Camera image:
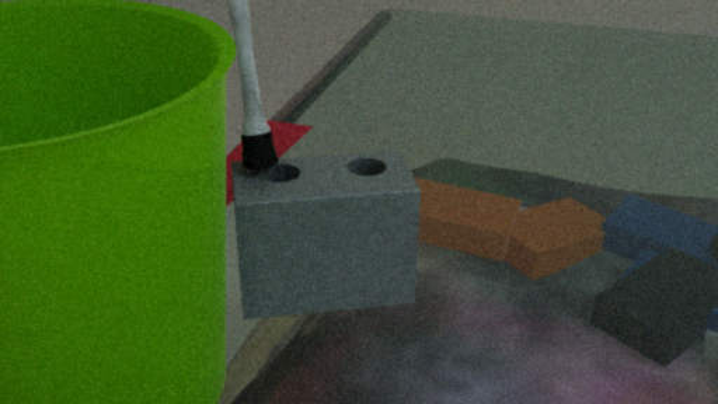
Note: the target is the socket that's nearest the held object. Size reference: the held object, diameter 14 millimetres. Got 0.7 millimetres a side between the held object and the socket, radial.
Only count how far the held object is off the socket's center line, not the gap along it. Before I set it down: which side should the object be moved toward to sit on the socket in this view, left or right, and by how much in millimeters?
Right, 7.3 millimeters
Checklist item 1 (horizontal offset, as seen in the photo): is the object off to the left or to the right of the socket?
Left
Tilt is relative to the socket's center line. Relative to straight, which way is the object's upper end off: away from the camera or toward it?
Its upper end is off away from the camera.
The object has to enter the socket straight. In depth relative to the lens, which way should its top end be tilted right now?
Toward the lens
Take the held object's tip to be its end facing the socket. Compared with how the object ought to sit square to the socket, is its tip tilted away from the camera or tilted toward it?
Toward it
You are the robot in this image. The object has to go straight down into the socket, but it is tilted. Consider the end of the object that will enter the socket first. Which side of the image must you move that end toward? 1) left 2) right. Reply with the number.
1
